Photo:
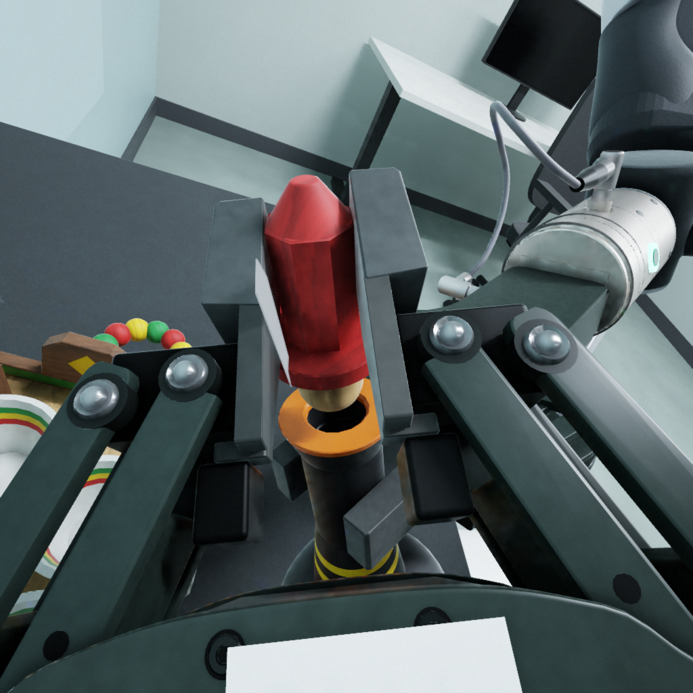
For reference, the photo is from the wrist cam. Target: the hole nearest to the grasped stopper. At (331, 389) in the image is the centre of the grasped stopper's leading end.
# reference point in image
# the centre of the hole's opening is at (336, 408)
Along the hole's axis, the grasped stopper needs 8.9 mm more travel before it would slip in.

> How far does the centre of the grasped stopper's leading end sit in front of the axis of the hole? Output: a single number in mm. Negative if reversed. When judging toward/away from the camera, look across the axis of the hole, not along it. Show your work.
Leading end at (331, 389), hole at (336, 408)
Gap along the axis ≈ 8.9 mm
Pushed straight in, it lands at (335, 419)
Its miss has a component of 10.8 px toward the viewer
Scale that way ≈ 2.82 px/mm
Offset = 10.8 / 2.82 = 3.8 mm
So: 3.8
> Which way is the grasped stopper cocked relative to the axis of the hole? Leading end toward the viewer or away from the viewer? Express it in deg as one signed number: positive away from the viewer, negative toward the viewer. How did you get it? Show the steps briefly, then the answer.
If it were straight, the grasped stopper would be seen about 53° from end-on
It's seen about 40° from end-on
Its back end leans 53 - 40 = 13° toward the viewer, so its leading end points away from the viewer
So: 13
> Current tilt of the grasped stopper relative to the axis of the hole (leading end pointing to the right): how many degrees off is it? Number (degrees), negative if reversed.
-1
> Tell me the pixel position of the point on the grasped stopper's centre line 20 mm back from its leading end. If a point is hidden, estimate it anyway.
(322, 319)
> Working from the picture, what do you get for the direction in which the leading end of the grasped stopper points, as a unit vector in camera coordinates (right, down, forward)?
[0.06, 0.71, 0.70]
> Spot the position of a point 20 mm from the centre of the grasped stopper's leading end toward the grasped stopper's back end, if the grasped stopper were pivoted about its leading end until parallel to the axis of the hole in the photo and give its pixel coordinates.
(319, 306)
